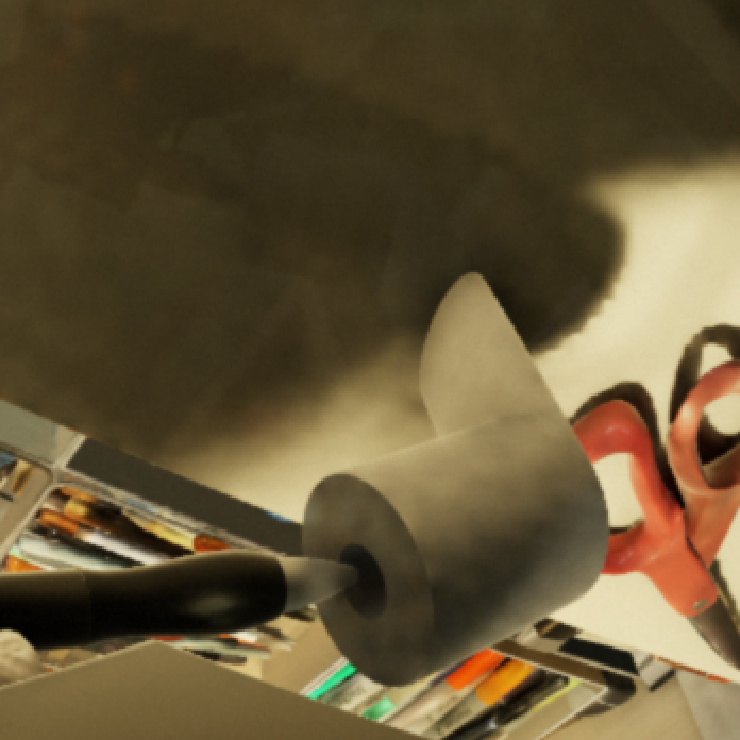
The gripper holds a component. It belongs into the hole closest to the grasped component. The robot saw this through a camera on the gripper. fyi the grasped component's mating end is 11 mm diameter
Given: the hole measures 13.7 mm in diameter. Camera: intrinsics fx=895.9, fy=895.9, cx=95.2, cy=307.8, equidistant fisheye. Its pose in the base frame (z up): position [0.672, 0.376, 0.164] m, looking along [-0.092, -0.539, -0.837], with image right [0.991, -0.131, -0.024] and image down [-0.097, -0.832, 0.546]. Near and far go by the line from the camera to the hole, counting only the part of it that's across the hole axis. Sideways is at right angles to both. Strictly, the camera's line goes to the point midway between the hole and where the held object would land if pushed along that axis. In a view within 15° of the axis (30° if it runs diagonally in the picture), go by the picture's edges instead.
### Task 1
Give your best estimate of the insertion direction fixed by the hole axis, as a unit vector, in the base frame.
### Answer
[0.91, -0.15, -0.38]

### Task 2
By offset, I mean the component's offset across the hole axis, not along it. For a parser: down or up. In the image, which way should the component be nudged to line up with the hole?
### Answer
down

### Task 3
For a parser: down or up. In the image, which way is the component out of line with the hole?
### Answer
up

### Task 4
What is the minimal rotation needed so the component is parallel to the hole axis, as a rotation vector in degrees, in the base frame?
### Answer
[5, 5, 9]
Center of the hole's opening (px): (362, 582)
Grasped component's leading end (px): (355, 574)

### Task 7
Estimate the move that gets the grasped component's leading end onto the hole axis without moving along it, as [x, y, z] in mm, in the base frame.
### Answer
[0.4, -0.8, 1.4]
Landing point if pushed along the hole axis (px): (358, 573)

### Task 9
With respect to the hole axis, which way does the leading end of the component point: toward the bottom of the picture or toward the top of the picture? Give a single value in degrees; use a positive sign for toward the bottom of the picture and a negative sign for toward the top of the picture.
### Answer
10

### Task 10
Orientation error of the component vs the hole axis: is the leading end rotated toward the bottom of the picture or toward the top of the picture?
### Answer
Down
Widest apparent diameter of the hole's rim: 81 px
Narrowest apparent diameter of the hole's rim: 42 px

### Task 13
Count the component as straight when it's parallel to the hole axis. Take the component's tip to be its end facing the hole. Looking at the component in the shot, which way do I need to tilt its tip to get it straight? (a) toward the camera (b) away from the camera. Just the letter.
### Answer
a

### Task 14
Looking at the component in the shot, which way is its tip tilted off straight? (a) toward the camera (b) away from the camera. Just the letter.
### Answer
b
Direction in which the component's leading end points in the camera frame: [0.94, 0.02, 0.33]
